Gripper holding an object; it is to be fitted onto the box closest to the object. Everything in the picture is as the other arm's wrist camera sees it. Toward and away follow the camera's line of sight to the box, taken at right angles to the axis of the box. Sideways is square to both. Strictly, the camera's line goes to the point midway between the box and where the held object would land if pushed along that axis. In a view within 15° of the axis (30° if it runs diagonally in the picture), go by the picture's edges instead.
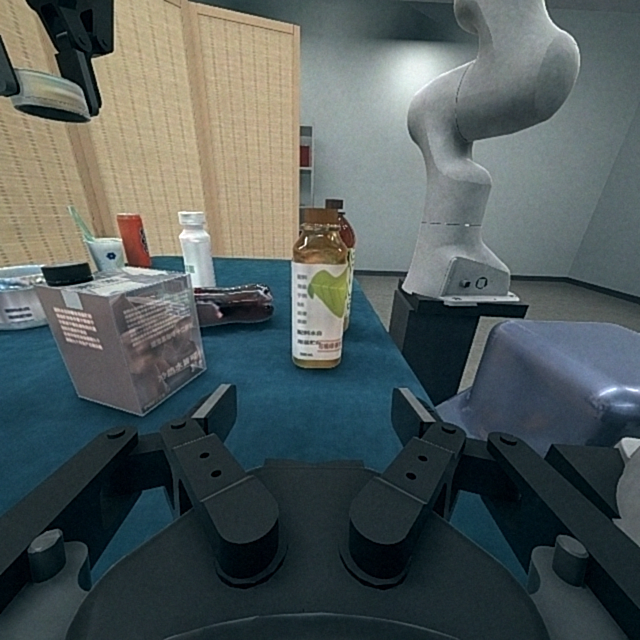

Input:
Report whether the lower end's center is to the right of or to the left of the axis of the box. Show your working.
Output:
Lower end at (54, 114), box at (119, 278)
Gap along the axis ≈ 119.6 mm
Pushed straight on, it lands at (103, 276)
Its miss has a component of 15.5 px to the left
Scale that way ≈ 1.39 px/mm
Offset = 15.5 / 1.39 = 11.2 mm
=> Left
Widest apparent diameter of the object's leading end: 79 px
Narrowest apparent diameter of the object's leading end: 13 px
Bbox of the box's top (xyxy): [30, 265, 190, 296]
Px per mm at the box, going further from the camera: 0.3
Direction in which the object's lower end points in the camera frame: [-0.01, 0.92, 0.39]
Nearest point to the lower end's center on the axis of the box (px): (74, 114)
